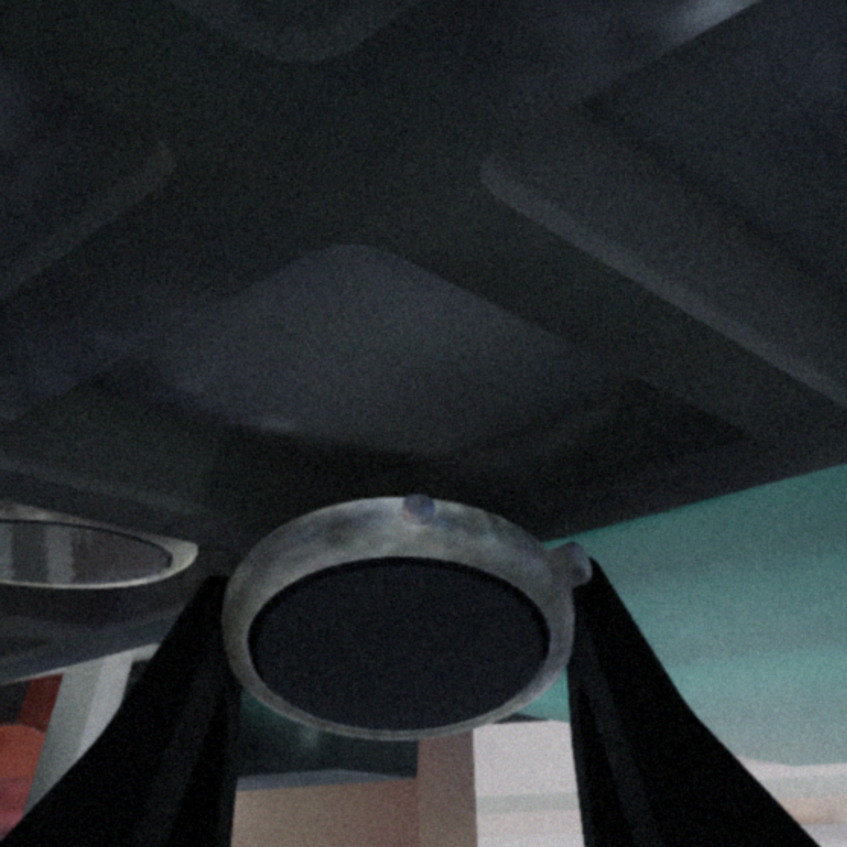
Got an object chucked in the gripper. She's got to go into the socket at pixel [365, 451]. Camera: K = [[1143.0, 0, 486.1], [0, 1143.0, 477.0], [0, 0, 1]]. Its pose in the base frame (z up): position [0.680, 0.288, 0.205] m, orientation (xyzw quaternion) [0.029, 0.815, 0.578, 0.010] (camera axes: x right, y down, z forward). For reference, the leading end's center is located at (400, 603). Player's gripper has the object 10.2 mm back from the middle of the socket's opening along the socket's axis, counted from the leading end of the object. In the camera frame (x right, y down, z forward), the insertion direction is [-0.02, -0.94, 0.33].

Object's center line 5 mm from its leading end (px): (400, 634)
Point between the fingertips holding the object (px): (401, 596)
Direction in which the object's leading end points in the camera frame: [-0.05, -0.72, 0.69]
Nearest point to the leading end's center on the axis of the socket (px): (364, 540)
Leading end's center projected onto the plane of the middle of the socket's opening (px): (401, 529)
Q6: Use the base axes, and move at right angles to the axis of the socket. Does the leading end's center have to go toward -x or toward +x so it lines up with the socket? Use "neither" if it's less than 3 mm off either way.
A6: neither
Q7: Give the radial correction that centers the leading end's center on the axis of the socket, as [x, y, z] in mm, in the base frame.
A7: [0.0, -30.1, 0.0]
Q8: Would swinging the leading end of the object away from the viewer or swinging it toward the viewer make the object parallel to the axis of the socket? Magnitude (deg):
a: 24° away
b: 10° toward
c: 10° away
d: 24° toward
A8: d
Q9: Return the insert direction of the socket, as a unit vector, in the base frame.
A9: [0.00, 0.00, -1.00]
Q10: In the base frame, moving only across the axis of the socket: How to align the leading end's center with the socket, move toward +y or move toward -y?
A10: -y
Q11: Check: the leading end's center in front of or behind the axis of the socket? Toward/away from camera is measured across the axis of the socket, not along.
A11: Behind
